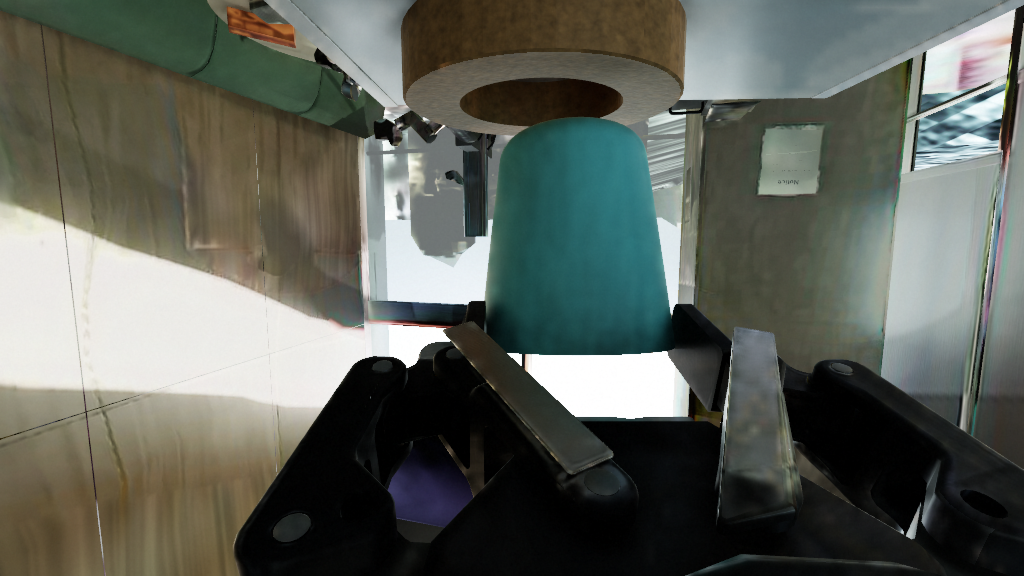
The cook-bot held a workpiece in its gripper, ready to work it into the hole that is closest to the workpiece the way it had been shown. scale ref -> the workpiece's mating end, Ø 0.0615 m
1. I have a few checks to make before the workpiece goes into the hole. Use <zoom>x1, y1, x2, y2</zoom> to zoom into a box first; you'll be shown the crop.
<zoom>410, 0, 850, 440</zoom>
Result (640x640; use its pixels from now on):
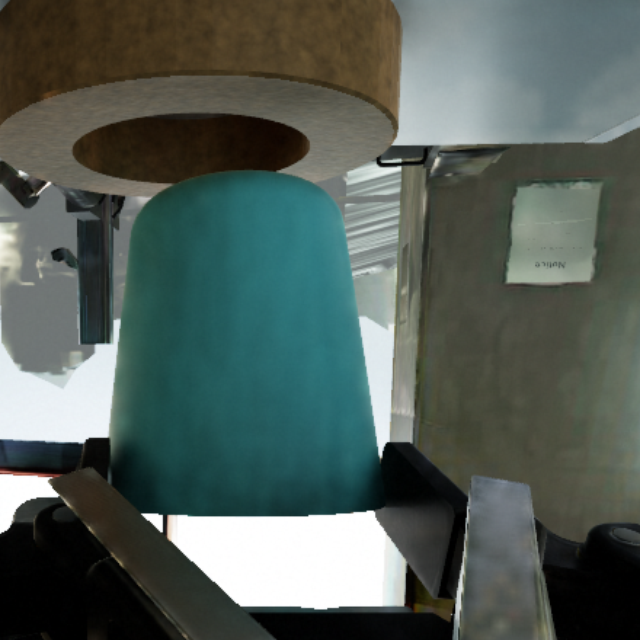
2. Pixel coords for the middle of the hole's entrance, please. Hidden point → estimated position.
[189, 154]
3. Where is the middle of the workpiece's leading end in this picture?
[234, 202]
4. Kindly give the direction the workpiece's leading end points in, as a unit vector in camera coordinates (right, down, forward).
[-0.01, -1.00, 0.05]
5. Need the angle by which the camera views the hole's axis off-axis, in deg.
74°
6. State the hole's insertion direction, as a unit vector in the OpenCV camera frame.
[0.00, -0.99, -0.11]
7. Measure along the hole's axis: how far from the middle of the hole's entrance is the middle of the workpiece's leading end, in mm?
14 mm
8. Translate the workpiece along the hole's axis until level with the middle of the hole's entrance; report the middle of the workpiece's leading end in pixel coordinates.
[235, 149]
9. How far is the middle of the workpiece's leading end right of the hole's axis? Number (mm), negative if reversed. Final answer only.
13
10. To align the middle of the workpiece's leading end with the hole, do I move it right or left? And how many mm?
left, 13 mm
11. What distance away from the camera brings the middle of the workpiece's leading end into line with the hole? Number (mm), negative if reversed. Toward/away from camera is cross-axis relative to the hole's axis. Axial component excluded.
4
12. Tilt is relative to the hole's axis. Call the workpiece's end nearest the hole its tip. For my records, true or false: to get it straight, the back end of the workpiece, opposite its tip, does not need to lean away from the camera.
False
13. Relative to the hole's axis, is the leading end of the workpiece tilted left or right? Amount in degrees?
left, 1°
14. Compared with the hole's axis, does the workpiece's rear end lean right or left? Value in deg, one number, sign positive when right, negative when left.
1
